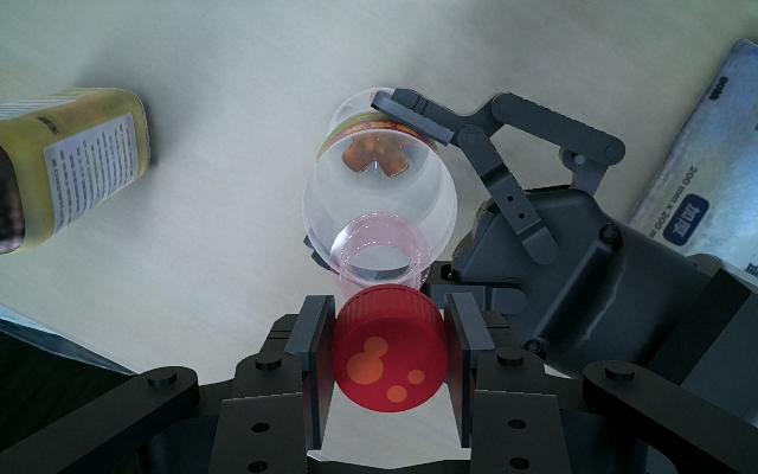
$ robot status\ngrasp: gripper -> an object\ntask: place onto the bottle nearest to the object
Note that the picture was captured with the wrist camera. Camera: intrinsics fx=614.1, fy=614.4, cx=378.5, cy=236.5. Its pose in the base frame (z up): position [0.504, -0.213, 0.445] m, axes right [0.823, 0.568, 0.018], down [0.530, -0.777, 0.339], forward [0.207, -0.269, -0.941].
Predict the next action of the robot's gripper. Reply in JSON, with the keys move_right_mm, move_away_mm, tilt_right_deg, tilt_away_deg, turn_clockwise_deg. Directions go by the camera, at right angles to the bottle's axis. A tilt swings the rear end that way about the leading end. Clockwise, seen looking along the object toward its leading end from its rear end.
{"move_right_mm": -1.7, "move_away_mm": -4.4, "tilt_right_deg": 1, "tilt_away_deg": 0, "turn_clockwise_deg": 0}

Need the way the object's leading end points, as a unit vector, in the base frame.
[0.01, 0.01, -1.00]

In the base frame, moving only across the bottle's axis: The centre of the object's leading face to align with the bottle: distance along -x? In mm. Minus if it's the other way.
4.0

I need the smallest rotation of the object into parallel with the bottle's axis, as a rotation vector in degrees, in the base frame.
[-1, 1, 0]

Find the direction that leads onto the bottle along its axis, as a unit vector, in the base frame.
[0.00, 0.00, -1.00]
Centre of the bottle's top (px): (380, 279)
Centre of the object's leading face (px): (389, 333)
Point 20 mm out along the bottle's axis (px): (381, 309)
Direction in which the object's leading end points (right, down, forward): [0.00, -0.34, 0.94]
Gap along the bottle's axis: 25.9 mm
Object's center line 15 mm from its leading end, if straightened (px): (391, 363)
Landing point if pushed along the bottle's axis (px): (386, 292)
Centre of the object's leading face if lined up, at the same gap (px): (382, 319)
